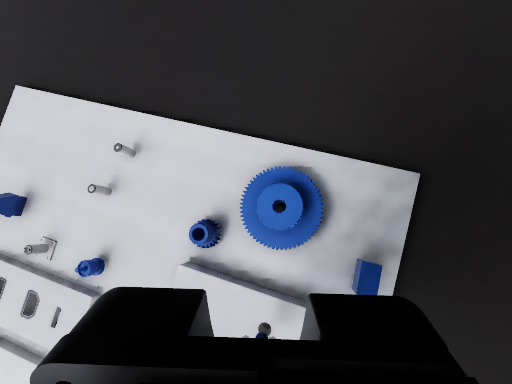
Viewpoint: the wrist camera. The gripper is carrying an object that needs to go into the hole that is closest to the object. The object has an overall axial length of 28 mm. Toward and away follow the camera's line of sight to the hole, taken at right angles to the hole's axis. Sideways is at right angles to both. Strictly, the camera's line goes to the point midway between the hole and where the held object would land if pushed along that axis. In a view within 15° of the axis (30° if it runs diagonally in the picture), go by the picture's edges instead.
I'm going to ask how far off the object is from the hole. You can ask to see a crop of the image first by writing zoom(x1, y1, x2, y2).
zoom(220, 284, 320, 384)
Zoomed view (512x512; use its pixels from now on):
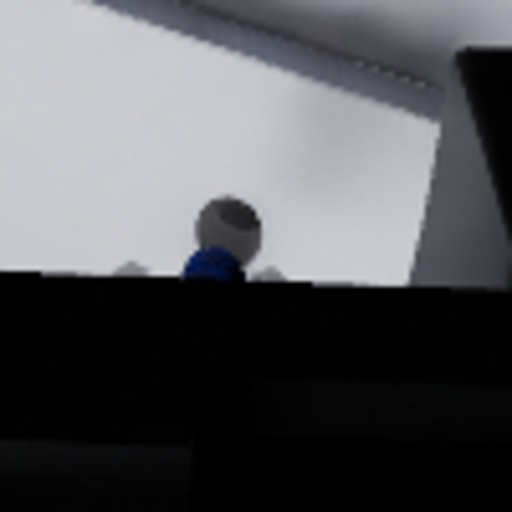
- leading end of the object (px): [213, 281]
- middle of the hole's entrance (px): [229, 232]
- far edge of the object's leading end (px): [200, 315]
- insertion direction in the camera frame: [0.18, 0.14, 0.97]
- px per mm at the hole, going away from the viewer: 7.7
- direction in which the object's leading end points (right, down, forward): [0.08, 0.24, 0.97]
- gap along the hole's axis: 15.9 mm
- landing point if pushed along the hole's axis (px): [232, 233]
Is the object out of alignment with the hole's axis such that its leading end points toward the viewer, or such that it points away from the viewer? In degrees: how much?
Can't tell exactly from this view: somewhere between 22 degrees toward and 28 degrees away. A closer look or another angle would help.
